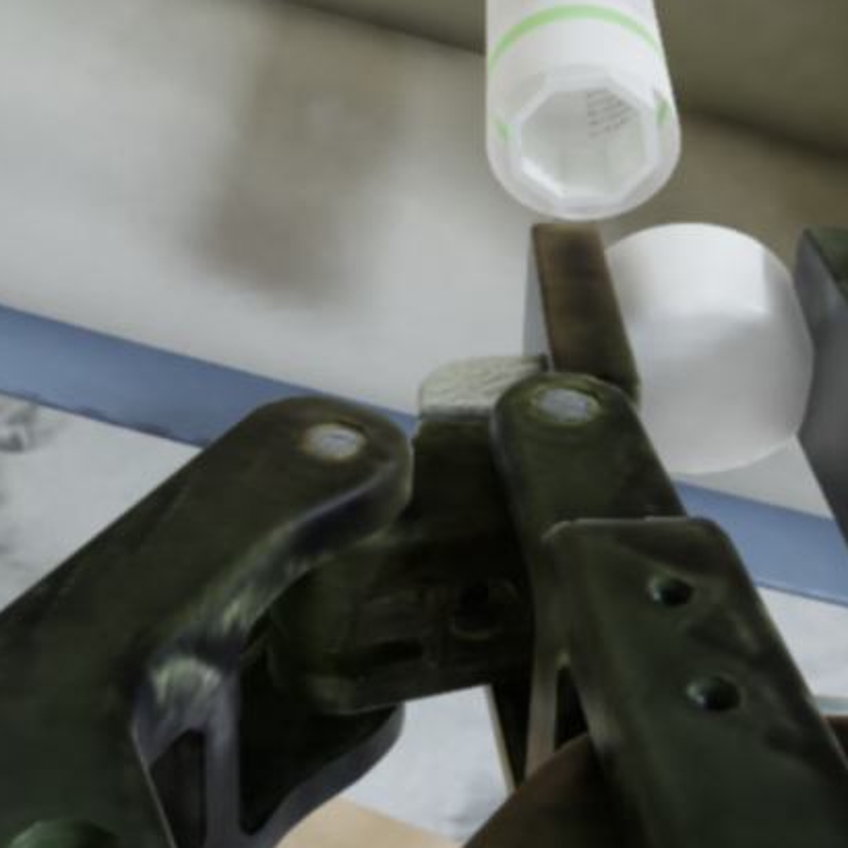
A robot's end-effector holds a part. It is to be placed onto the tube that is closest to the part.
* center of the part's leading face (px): (683, 312)
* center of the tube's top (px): (583, 144)
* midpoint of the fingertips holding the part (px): (686, 308)
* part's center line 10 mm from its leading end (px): (695, 369)
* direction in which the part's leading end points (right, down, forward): [0.05, -0.49, 0.87]
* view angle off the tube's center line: 32°
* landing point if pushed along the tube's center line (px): (656, 181)
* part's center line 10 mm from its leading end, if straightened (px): (695, 370)
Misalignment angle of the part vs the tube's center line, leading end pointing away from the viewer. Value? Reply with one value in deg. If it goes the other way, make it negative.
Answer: 1
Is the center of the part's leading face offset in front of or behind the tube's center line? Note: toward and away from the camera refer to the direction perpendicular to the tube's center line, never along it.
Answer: behind
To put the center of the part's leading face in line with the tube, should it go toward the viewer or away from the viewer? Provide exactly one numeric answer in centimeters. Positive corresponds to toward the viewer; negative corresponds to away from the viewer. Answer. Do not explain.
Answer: 0.72
